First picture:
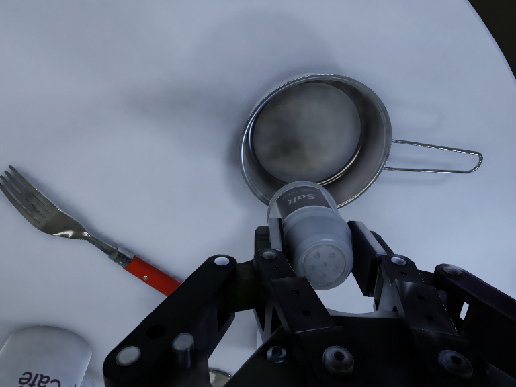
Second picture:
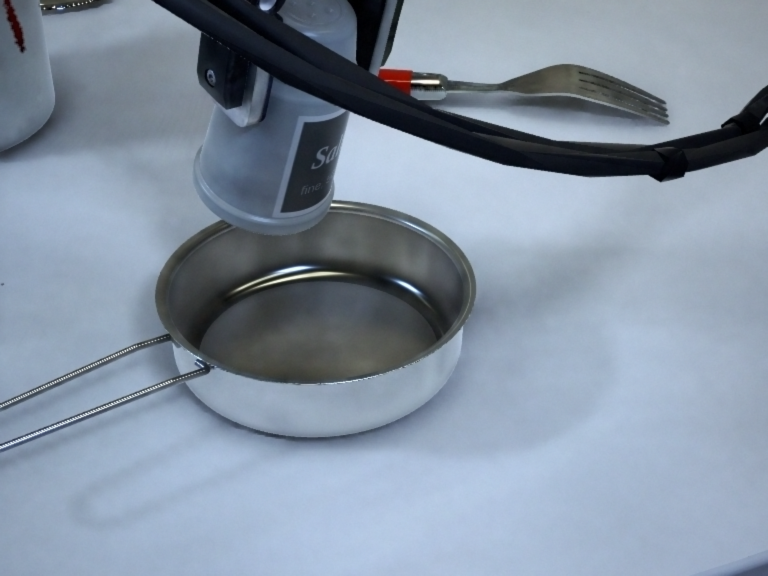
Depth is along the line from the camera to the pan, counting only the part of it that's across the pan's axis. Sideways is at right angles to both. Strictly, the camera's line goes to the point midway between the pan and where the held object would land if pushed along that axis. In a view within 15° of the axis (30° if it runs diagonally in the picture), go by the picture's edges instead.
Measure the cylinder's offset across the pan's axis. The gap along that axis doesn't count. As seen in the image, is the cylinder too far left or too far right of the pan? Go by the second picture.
Too far left
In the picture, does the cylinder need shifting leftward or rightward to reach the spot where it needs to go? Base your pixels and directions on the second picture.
It needs shifting rightward.
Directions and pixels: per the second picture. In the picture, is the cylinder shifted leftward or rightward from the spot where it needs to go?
It's shifted leftward.
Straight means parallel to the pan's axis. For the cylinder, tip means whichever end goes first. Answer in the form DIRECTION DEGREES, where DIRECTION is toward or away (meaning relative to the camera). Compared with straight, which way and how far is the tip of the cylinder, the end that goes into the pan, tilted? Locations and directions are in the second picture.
away 12.3
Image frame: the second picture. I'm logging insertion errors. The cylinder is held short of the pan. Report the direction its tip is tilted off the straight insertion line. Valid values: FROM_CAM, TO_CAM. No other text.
FROM_CAM
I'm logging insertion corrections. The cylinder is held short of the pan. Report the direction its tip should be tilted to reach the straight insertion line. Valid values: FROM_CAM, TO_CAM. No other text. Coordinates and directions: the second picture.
TO_CAM
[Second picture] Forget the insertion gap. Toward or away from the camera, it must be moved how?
Toward the camera
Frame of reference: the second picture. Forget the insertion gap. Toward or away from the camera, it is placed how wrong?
Too far away from the camera
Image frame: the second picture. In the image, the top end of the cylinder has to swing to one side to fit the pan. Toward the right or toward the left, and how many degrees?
Toward the left, 14.1°
